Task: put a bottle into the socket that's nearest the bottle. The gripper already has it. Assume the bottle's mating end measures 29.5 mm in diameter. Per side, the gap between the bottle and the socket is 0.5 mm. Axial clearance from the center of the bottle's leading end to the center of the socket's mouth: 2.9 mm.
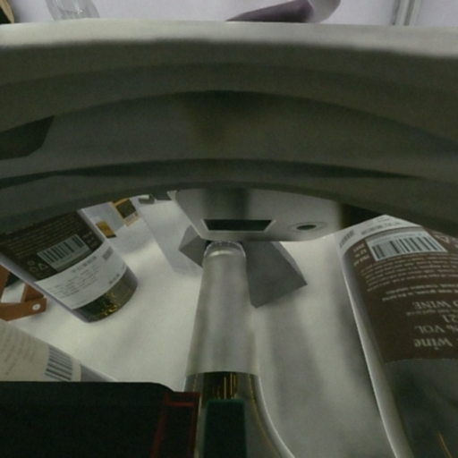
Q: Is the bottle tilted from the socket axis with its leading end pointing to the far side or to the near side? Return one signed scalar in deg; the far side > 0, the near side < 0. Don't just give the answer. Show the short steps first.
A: Leading end at (224, 251)
50 mm back along its center line: (223, 328)
If it were straight, that would be at (224, 323)
The difference has a component of 5.4 px to the far side
At about 1.1 px/mm, that's 5.4 / 1.1 = 4.9 mm
Its back end leans asin(4.9 / 50) = 6° that way, so its leading end points to the near side
Answer: -6
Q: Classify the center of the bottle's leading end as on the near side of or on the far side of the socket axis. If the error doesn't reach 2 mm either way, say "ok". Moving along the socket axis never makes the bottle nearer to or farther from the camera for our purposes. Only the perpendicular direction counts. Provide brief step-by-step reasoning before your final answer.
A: Leading end at (224, 251), socket at (224, 249)
Gap along the axis ≈ 2.9 mm
Pushed straight in, it lands at (224, 249)
Its miss has a component of 0.2 px to the near side
Scale that way ≈ 1.04 px/mm
Offset = 0.2 / 1.04 = 0.2 mm
Answer: ok
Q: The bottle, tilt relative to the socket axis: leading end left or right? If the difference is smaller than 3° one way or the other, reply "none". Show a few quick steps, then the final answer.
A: Leading end at (224, 251)
50 mm back along its center line: (223, 328)
If it were straight, that would be at (224, 323)
The difference has a component of 1.2 px left
At about 2.14 px/mm, that's 1.2 / 2.14 = 0.6 mm
Its back end leans asin(0.6 / 50) = 1° that way, so its leading end points right
Answer: none
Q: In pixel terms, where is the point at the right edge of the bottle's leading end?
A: (243, 252)
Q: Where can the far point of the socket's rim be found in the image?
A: (224, 264)
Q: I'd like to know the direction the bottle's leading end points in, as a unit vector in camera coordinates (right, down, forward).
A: [-0.01, -0.61, 0.79]
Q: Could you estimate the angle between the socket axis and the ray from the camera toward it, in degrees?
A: 40°
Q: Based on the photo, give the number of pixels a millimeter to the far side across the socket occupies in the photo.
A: 1.0
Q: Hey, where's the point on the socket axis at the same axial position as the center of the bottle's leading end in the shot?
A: (224, 252)
